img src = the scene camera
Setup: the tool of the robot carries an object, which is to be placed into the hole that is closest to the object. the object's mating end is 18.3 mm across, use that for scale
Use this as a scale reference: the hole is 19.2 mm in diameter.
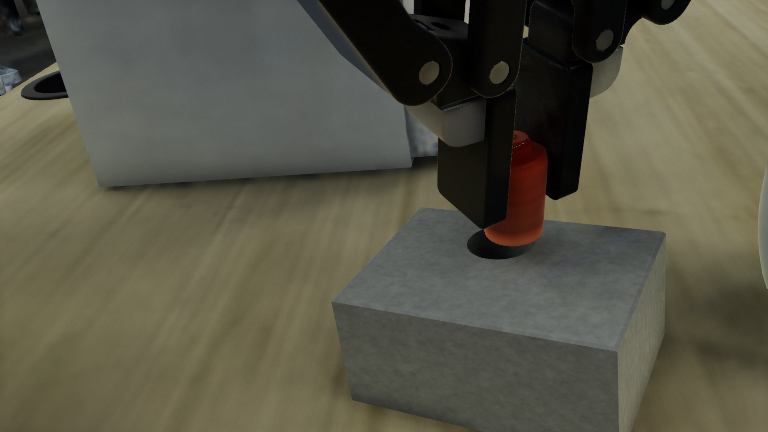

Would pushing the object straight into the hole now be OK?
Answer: No. Swing the object's upper end 4° away from the camera, pivoting on its leading end. Shift the object 0.004 m left and 0.005 m away from the camera. Then slide it straight in.
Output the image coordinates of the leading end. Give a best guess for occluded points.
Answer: x=513, y=231
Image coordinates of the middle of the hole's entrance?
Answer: x=501, y=241
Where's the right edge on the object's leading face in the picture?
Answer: x=543, y=229
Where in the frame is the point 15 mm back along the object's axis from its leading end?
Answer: x=511, y=182
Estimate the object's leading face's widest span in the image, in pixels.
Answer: 59 px
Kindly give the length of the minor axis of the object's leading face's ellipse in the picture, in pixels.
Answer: 31 px
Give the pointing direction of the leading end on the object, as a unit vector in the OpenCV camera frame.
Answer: [0.12, 0.85, 0.50]
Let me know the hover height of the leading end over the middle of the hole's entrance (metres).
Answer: 0.006 m
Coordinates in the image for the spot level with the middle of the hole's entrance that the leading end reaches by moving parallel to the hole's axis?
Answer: x=515, y=248
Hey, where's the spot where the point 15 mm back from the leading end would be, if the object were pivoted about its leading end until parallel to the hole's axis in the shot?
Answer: x=509, y=181
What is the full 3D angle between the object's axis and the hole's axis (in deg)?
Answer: 4°
